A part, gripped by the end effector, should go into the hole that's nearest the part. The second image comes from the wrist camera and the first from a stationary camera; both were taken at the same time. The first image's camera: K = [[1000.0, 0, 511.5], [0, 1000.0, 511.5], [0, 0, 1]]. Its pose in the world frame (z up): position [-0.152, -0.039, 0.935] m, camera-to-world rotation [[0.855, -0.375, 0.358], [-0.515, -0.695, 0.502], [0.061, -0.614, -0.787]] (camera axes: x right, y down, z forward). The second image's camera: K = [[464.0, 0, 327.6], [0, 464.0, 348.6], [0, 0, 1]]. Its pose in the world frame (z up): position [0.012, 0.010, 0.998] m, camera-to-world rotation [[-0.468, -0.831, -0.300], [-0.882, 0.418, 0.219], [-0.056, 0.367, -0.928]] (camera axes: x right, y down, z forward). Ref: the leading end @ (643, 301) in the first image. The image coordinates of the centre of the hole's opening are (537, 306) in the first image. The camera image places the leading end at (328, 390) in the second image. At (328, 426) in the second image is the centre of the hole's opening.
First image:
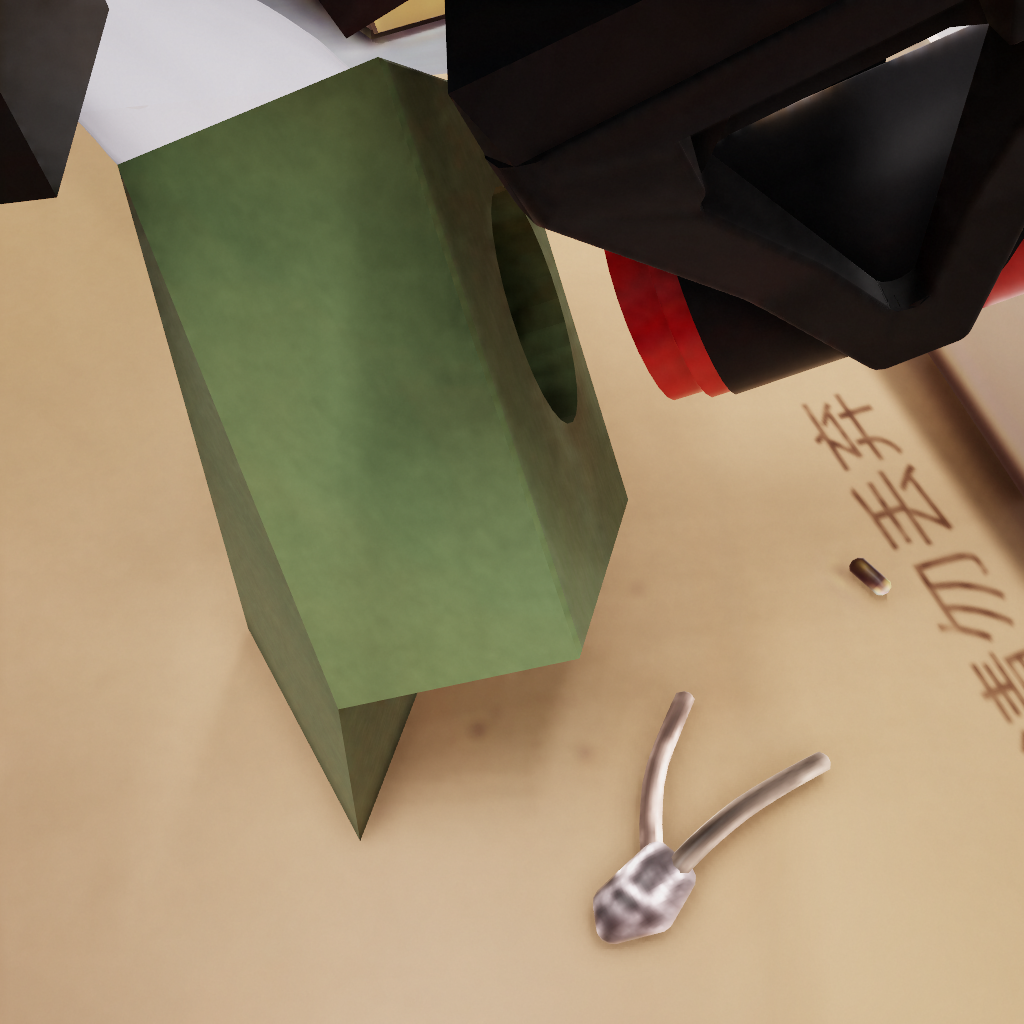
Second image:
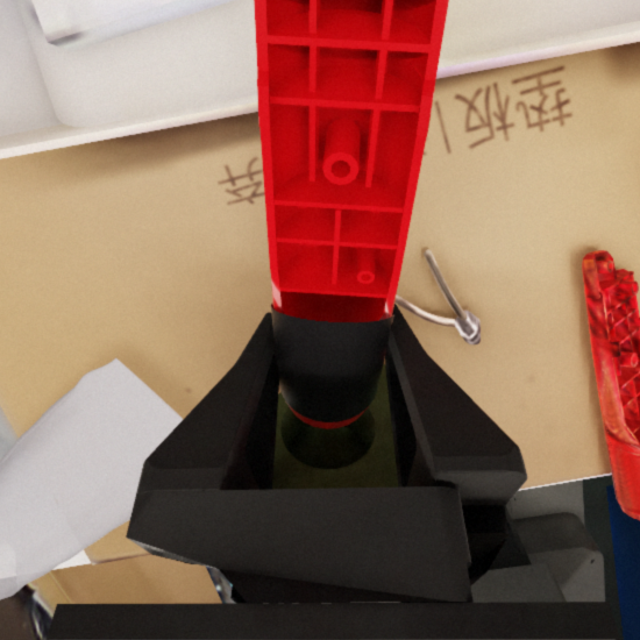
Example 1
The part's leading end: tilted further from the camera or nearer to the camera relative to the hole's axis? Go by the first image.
further
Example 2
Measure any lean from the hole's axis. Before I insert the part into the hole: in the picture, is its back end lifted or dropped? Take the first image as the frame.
Lifted
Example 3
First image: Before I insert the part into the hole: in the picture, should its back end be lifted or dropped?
Dropped
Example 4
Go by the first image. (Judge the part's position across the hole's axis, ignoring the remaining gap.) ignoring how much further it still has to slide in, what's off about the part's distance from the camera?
it's too far
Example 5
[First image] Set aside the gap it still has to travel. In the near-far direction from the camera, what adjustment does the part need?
Move it nearer the camera.
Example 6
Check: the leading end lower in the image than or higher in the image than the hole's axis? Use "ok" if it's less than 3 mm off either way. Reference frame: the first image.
lower
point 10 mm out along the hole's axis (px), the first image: (594, 288)
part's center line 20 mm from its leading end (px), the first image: (758, 257)
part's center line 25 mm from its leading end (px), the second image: (330, 355)
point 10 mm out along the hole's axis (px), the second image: (328, 412)
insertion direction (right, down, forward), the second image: [-0.01, 0.68, 0.73]
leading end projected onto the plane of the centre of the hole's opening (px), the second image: (327, 414)
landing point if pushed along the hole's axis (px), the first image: (550, 330)
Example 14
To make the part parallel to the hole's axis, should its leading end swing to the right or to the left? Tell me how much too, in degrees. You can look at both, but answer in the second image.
1° right
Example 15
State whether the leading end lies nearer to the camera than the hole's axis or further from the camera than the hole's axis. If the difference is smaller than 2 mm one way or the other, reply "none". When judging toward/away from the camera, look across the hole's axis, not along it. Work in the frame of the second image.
further
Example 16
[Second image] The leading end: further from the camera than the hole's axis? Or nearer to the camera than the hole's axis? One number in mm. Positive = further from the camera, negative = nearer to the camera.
6
